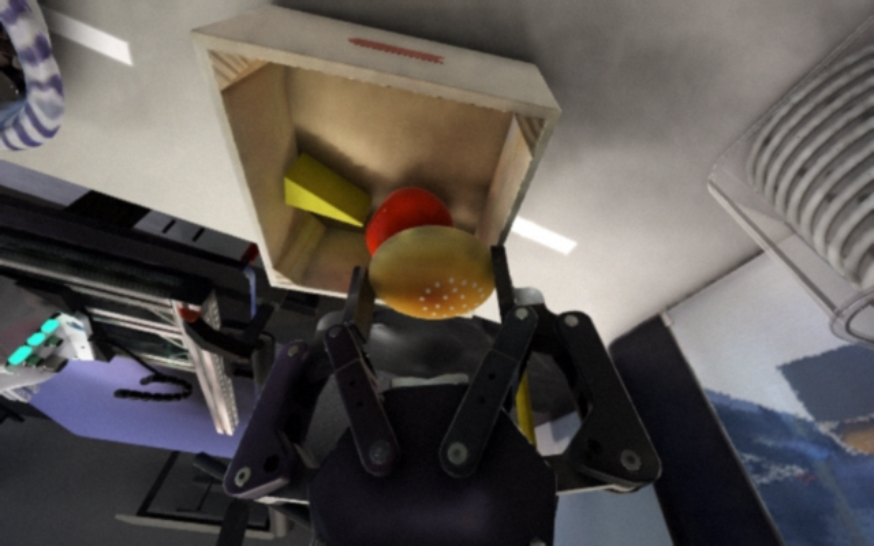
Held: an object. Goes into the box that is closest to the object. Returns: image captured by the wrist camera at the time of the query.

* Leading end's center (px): (433, 270)
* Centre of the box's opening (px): (377, 221)
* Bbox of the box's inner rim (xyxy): [206, 47, 548, 313]
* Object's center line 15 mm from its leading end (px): (433, 292)
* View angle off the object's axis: 49°
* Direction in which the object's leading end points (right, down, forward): [-0.01, -0.76, 0.65]
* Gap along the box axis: 3.4 mm
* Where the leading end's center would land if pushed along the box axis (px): (433, 266)
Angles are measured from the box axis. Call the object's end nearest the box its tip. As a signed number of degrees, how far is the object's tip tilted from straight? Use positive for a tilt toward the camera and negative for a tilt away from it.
+2°
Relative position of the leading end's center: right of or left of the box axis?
Right
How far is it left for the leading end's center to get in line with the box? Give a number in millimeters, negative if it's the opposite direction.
+33.6
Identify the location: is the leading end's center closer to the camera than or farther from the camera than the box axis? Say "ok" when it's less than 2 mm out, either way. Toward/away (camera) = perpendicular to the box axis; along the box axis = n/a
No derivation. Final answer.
Farther
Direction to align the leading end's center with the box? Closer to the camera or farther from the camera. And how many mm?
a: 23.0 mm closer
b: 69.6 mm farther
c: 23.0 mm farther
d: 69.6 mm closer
a
